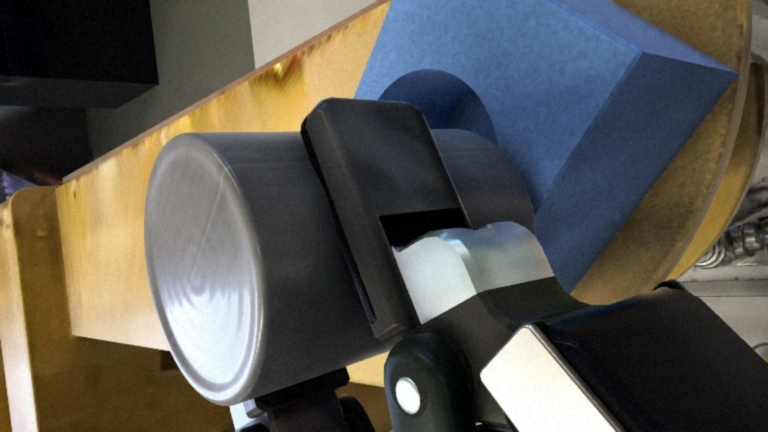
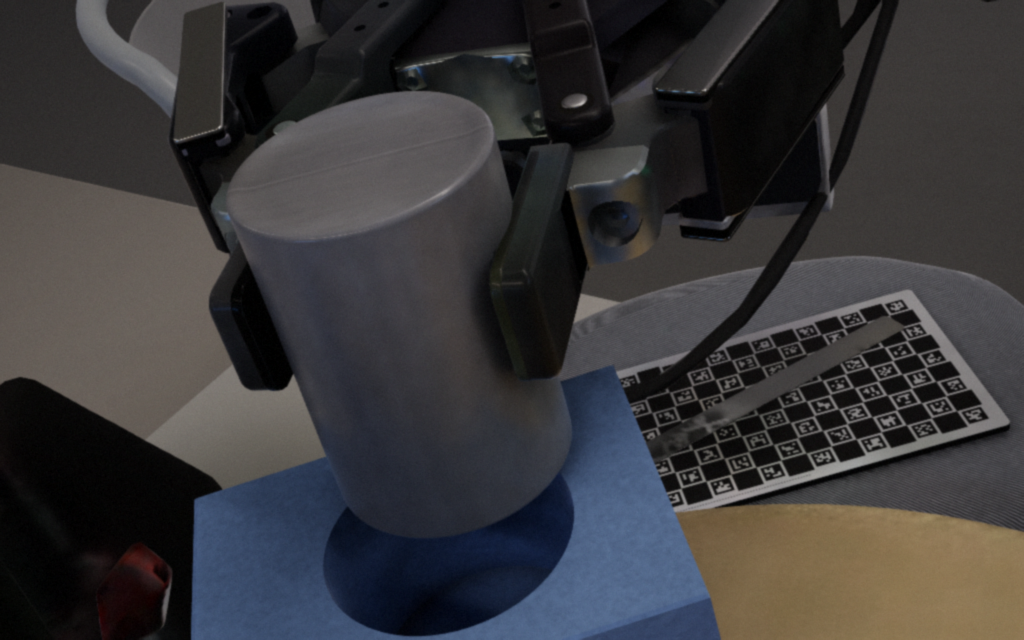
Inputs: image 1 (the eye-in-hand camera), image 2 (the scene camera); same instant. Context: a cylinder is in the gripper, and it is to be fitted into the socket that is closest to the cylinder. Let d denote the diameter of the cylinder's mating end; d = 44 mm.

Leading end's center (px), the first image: (454, 224)
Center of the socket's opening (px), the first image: (422, 163)
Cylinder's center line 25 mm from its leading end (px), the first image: (372, 239)
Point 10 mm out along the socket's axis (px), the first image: (393, 164)
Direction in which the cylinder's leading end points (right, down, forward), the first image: [0.74, -0.11, 0.66]
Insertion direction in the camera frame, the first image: [0.73, -0.09, 0.68]
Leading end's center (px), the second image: (455, 452)
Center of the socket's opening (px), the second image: (447, 532)
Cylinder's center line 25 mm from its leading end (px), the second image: (418, 344)
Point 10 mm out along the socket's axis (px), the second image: (431, 490)
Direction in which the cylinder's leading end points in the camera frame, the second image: [0.23, 0.79, 0.57]
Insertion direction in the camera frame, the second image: [0.25, 0.79, 0.56]
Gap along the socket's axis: 2.0 mm
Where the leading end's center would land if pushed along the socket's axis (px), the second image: (458, 460)
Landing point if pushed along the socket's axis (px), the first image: (460, 223)
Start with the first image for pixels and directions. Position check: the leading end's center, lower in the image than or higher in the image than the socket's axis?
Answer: Lower
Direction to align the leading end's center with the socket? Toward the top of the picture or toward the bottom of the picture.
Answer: Up
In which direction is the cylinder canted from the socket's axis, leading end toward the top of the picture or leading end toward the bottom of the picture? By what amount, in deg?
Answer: 1 deg up
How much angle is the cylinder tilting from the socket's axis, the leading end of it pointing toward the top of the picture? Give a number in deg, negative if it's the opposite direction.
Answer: +1
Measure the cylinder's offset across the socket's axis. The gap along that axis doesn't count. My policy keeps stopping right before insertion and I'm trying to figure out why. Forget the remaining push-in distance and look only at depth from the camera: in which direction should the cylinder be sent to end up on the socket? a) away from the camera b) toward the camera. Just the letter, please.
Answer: a
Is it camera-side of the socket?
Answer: Yes.
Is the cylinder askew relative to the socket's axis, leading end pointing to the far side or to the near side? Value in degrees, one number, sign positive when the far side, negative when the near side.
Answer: -1
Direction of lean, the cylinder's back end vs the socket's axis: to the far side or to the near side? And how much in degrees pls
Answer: 1 deg to the far side
